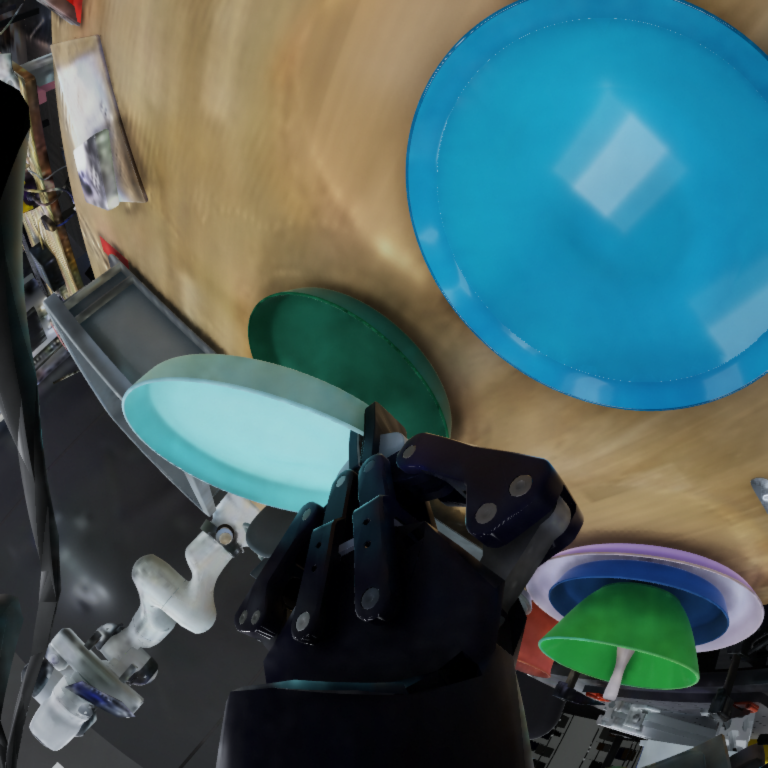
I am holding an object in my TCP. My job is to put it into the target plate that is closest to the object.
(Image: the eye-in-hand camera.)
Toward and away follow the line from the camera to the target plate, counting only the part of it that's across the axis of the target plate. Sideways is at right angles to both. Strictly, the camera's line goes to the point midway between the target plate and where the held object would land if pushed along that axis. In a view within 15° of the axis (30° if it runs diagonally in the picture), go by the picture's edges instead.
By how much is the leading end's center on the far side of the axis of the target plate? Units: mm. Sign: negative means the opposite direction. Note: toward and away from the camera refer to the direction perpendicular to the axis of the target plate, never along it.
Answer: -25.7
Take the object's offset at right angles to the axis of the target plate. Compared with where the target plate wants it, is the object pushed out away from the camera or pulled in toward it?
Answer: Pulled in
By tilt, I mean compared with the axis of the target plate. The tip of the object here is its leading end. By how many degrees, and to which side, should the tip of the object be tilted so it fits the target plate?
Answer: 23.6° to the right
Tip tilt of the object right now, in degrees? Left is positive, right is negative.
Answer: +23.6°
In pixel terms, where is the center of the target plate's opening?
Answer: x=337, y=399
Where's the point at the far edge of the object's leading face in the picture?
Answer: x=252, y=471
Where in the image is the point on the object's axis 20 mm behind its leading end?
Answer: x=265, y=466
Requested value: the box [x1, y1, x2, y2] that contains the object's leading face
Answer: [150, 351, 408, 487]
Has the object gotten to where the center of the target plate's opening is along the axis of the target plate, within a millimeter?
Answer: No
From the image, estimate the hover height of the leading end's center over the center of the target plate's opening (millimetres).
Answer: 63.1 mm
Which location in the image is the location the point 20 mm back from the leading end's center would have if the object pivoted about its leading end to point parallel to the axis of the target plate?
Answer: x=253, y=460
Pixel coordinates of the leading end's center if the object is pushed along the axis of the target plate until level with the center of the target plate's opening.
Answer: x=333, y=373
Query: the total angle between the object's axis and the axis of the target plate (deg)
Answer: 24.3 degrees
